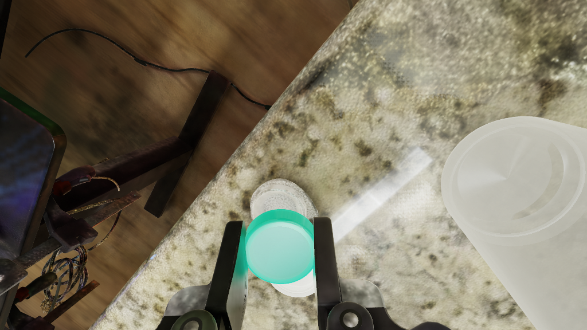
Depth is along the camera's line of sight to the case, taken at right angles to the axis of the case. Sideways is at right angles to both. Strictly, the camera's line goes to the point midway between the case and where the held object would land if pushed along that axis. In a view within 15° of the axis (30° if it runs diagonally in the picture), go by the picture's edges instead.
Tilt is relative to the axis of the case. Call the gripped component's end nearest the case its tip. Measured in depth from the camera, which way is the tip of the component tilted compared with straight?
Away from the camera

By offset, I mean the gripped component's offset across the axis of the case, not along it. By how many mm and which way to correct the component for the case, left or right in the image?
6.6 mm left

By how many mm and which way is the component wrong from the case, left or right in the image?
6.6 mm right

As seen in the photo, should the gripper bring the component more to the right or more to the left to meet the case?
It should bring it more to the left.

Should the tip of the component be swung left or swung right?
It should be swung right.

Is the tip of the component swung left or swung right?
It's swung left.

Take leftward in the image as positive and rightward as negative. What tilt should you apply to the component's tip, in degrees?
-8°
